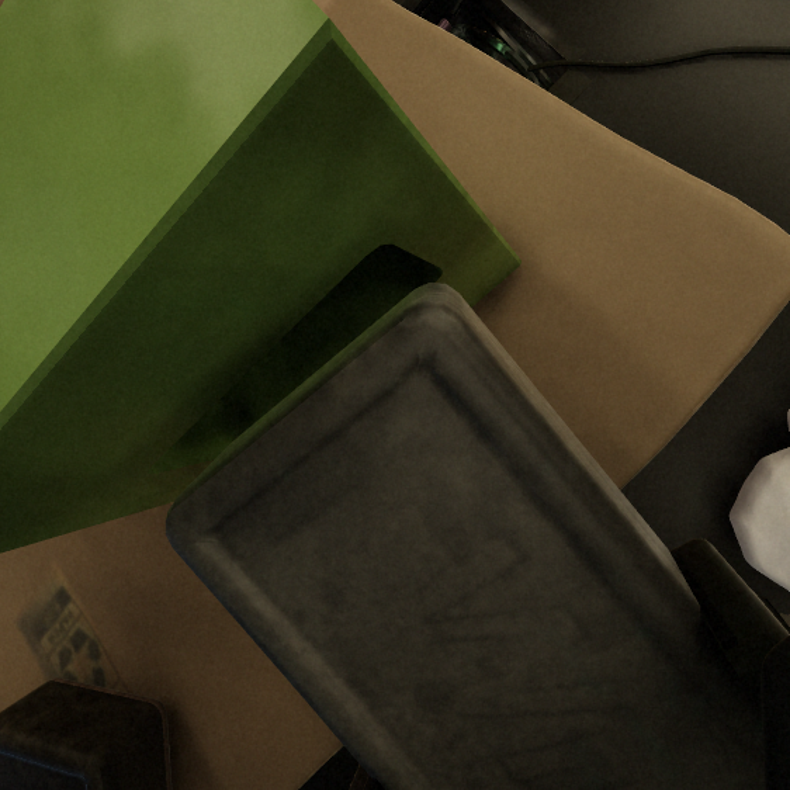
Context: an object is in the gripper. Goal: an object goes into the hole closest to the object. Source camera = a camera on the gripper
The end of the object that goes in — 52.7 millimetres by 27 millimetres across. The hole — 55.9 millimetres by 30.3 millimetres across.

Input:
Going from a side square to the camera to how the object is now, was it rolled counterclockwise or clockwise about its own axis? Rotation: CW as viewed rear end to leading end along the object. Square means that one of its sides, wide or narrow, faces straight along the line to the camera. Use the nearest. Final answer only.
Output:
counterclockwise
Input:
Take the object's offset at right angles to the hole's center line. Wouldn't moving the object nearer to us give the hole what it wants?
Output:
No
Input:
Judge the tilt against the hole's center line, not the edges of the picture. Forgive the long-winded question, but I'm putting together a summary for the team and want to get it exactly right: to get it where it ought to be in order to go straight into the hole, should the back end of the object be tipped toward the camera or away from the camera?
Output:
Toward
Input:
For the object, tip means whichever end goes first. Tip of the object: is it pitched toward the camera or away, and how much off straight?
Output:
Toward, 21°
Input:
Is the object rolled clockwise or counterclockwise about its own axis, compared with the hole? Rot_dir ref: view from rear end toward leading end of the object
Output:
clockwise
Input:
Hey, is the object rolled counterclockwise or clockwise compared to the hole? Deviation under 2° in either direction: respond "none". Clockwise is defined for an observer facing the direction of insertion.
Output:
clockwise
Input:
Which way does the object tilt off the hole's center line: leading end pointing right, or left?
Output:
left
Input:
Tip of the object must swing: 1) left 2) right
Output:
2
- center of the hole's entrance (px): (301, 369)
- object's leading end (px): (302, 383)
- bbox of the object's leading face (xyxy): [153, 273, 429, 510]
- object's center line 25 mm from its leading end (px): (407, 508)
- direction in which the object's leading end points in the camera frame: [-0.64, -0.77, -0.05]
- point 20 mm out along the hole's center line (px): (369, 464)
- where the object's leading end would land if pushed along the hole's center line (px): (282, 354)
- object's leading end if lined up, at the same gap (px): (320, 394)
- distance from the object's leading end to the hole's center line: 11.1 mm
